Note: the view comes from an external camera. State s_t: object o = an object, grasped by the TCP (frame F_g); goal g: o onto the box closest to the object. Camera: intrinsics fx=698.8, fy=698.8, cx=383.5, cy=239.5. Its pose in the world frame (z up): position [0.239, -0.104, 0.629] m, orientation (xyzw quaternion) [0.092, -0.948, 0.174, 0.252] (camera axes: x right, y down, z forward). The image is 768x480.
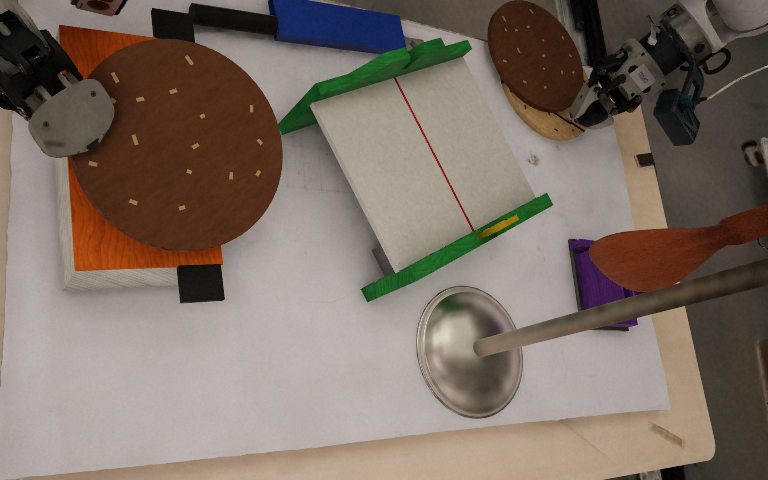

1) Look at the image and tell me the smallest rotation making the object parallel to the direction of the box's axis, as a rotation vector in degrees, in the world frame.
[11, 5, 0]
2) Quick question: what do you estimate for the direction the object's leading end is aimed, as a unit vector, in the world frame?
[0.09, -0.18, -0.98]
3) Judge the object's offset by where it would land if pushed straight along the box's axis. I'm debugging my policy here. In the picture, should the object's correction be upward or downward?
Upward
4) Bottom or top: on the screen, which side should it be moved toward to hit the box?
top
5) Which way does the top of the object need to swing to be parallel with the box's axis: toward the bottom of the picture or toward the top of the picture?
up
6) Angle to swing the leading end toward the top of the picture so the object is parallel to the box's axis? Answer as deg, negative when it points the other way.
-11.0
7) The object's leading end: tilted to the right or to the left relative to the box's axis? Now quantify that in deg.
left, 3.8°
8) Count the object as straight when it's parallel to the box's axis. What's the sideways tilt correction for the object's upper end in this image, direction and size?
Left, 3.8°
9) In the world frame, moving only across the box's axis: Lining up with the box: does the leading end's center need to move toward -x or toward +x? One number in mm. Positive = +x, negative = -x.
+25.0
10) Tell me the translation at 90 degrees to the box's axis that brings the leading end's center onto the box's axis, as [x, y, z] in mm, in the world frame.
[25.0, -8.0, 0.0]
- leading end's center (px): (181, 146)
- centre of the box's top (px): (142, 145)
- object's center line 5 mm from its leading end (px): (183, 145)
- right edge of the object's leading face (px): (277, 170)
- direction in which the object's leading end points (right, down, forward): [-0.56, 0.09, 0.83]
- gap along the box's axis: 37.2 mm
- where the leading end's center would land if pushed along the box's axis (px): (169, 163)
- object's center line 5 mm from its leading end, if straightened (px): (183, 143)
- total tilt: 11.7°
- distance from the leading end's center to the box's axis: 26.3 mm
